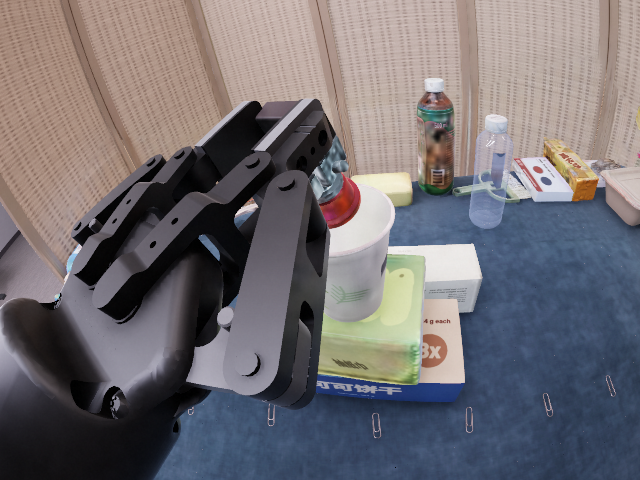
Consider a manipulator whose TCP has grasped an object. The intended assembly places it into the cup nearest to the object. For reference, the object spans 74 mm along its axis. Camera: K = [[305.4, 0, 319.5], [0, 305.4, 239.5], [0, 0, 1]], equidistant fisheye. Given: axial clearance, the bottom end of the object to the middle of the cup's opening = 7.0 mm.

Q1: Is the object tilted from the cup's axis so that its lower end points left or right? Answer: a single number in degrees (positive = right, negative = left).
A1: 11
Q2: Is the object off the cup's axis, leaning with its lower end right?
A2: Yes
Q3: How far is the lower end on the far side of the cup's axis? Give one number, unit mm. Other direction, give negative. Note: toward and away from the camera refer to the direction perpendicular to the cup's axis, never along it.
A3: 0.8
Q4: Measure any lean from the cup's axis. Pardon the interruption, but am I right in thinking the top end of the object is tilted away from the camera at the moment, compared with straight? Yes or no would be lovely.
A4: No
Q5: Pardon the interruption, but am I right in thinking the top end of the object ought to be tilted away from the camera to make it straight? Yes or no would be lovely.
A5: Yes
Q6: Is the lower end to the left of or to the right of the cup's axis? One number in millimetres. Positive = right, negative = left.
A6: -0.7
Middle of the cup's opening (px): (335, 214)
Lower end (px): (332, 204)
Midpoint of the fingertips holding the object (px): (279, 124)
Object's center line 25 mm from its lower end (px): (318, 179)
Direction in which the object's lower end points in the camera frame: [0.35, 0.46, 0.82]
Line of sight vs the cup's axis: 54 degrees
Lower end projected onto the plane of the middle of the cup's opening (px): (334, 213)
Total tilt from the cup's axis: 21 degrees
